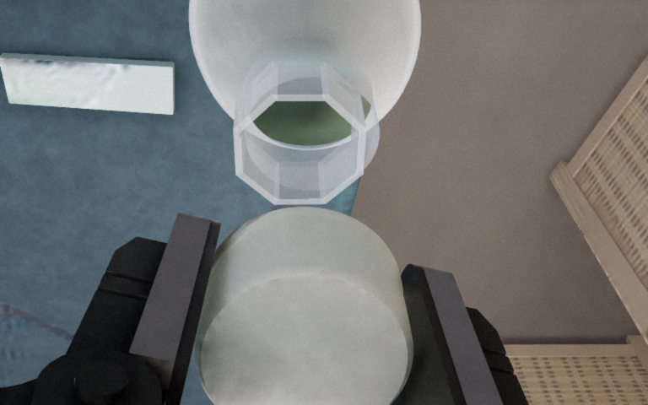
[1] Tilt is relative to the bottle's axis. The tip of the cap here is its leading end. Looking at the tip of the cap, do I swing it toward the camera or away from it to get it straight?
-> Toward
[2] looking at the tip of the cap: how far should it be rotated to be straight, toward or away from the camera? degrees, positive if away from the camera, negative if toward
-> -11°
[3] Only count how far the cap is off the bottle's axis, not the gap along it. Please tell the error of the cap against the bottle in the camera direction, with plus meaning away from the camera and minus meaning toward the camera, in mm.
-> +7.5 mm
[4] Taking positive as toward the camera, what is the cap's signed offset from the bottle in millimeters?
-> -7.5 mm
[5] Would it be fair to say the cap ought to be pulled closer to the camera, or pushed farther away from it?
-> pulled
